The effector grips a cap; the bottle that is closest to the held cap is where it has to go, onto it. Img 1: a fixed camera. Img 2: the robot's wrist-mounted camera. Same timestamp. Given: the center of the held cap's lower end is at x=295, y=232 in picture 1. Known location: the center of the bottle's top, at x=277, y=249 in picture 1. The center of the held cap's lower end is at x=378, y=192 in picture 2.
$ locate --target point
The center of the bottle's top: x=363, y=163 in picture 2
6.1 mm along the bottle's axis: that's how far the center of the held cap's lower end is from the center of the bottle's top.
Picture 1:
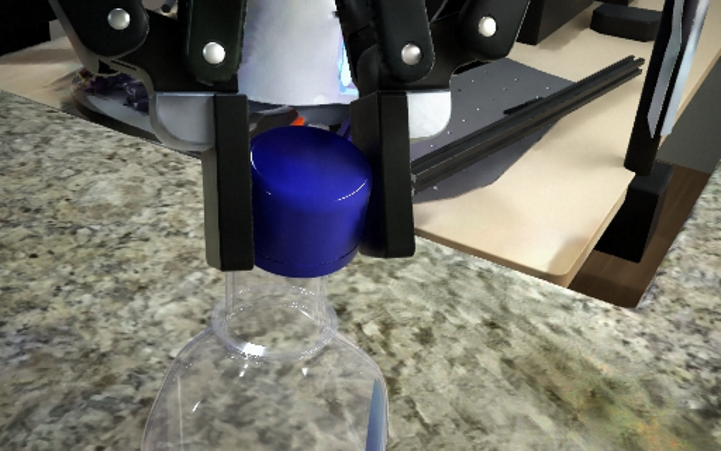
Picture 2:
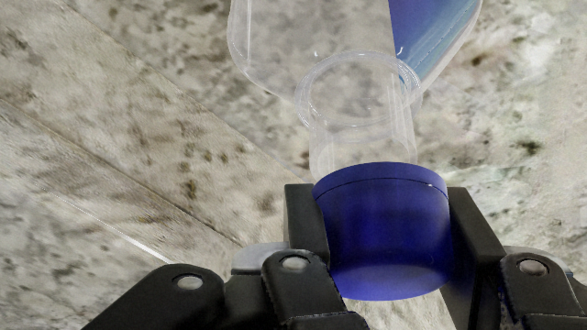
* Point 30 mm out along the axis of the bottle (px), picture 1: x=282, y=136
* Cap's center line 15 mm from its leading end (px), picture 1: x=303, y=183
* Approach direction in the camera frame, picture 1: [-0.09, 0.87, 0.49]
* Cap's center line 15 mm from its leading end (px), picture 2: x=382, y=253
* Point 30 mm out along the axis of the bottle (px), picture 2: x=372, y=274
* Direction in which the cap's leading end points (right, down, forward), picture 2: [-0.01, -0.88, 0.47]
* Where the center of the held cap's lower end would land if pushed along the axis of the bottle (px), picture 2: x=376, y=172
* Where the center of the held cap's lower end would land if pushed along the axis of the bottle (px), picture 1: x=294, y=254
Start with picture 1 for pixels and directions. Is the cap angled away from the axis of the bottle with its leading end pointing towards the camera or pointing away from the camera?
Away
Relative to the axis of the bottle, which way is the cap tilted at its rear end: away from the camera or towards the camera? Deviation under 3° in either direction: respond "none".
Towards
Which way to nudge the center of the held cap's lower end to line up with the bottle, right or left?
Left
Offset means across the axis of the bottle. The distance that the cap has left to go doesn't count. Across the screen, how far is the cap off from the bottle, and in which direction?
4 mm to the right
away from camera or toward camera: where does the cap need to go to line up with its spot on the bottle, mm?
away from camera, 2 mm
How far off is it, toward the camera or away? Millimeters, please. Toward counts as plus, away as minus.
+2 mm
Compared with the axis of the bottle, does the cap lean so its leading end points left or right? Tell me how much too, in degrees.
4° left
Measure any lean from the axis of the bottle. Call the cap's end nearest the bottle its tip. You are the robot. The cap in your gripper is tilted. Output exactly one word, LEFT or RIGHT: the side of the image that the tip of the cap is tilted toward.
LEFT
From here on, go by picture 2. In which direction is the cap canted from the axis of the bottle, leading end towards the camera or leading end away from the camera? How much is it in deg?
12° towards
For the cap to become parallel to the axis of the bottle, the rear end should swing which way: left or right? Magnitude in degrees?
1° right
